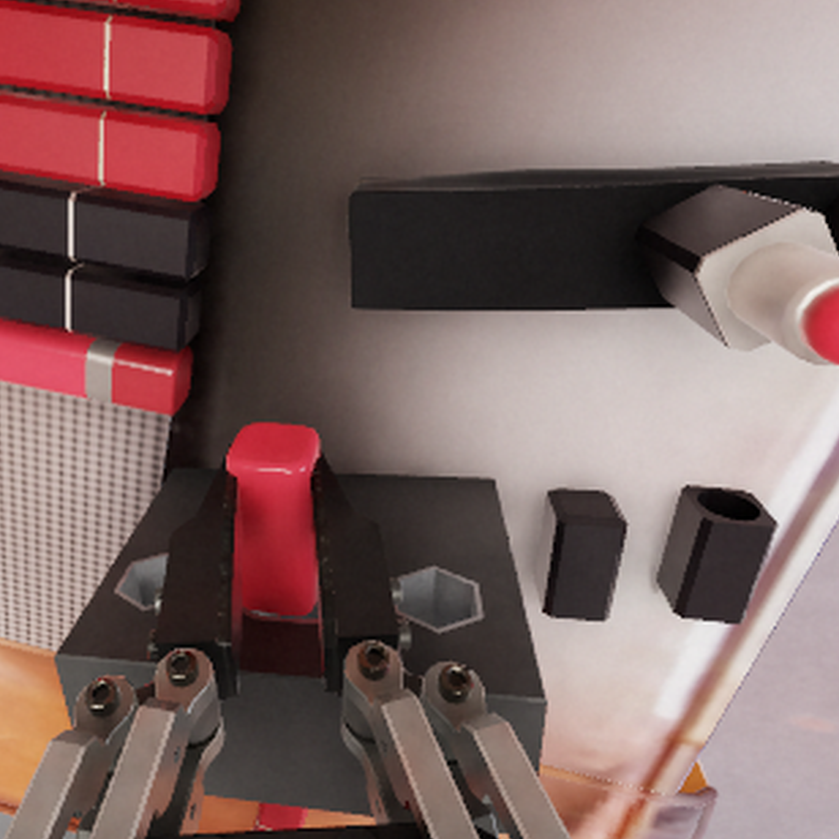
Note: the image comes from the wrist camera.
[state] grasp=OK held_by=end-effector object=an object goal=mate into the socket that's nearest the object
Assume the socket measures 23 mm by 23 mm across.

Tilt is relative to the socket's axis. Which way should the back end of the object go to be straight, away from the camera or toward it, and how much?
Away from the camera, 4 degrees.

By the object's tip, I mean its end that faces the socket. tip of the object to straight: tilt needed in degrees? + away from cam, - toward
-4°

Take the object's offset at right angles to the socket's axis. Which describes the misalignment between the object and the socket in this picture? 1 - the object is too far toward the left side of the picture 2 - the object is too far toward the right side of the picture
1

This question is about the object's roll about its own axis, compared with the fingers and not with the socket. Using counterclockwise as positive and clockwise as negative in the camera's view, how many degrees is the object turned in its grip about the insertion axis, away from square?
-15°
